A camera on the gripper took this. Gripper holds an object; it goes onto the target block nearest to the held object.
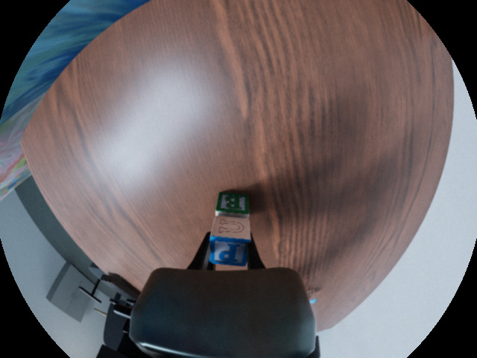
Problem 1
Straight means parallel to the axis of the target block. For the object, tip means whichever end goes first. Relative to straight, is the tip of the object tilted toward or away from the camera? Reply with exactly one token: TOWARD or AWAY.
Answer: AWAY

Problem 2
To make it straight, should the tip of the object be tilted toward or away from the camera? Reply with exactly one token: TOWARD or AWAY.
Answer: TOWARD

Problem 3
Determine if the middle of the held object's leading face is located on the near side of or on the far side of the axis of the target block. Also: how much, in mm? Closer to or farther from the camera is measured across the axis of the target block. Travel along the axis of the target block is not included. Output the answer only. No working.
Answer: 3.0 mm to the far side

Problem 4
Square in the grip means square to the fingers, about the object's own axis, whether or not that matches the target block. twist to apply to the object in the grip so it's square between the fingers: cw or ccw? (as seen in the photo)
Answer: ccw

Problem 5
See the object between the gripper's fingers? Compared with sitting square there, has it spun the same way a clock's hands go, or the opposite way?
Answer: It has spun the same way as a clock's hands, by 11°.
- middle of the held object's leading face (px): [230, 230]
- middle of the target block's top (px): [231, 224]
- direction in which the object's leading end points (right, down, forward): [0.01, -0.33, 0.94]
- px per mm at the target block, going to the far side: 0.8
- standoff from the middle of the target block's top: 5.1 mm
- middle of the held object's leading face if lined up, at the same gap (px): [230, 228]
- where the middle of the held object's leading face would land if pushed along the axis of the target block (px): [231, 226]
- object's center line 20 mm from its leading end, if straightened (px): [229, 247]
